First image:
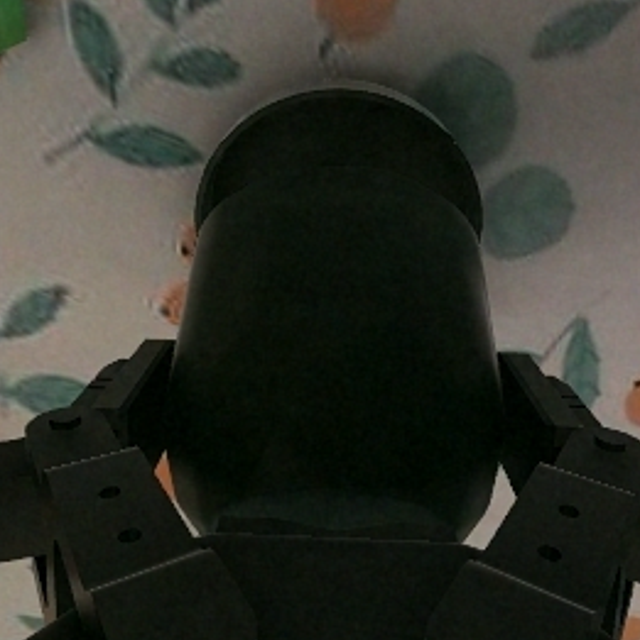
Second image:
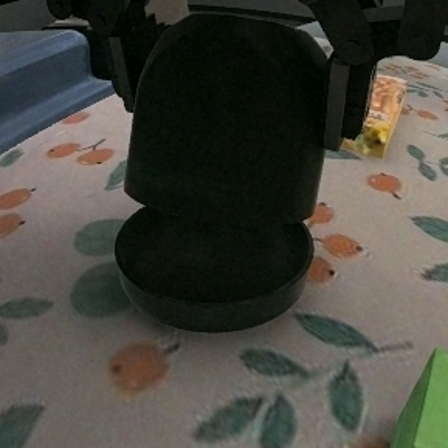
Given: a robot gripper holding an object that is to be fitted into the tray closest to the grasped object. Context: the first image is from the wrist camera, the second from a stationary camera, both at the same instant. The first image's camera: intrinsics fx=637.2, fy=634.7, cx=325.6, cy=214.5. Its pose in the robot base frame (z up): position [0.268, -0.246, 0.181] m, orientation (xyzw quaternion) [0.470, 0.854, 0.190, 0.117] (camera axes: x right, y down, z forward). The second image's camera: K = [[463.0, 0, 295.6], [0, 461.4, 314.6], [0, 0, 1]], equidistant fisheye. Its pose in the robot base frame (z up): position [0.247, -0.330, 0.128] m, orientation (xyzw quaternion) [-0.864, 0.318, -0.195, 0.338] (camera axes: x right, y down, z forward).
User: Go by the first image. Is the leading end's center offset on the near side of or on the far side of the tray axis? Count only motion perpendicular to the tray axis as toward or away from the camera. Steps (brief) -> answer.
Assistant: The first image: leading end at (336,278), tray at (337,230)
The second image: leading end at (220,192), tray at (214,237)
Let g be the gap along the axis, d the offset away from the first image's camera, and s the offset to the right in the first image
s ≈ -0.1 mm
In the first image it looks 12.9 mm out along the axis: 0.46 g + 0.89 d = 12.9
In the second image it looks 18.2 mm out along the axis: 0.82 g + 0.54 d + 0.22 s = 18.2
Solving: g = 19.2 mm, d = 4.6 mm
Answer: far side
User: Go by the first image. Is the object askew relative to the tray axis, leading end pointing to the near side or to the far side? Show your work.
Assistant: If it were straight, the object would be seen about 32° from end-on
It's seen about 47° from end-on
Its tail end leans 47 - 32 = 15° to the far side, so its leading end points to the near side
Answer: near side
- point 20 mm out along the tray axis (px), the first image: (337,264)
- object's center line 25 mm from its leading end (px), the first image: (334,355)
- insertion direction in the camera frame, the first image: [0.02, -0.44, 0.90]
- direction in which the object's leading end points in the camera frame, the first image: [0.03, -0.67, 0.75]
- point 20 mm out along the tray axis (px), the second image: (215,196)
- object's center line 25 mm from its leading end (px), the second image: (229,131)
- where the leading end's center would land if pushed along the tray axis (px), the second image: (218,232)
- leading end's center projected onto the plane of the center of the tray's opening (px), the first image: (337,243)
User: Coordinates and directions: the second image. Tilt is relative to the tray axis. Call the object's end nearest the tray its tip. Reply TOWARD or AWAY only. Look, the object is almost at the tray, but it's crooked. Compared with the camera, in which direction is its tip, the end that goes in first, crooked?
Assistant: TOWARD
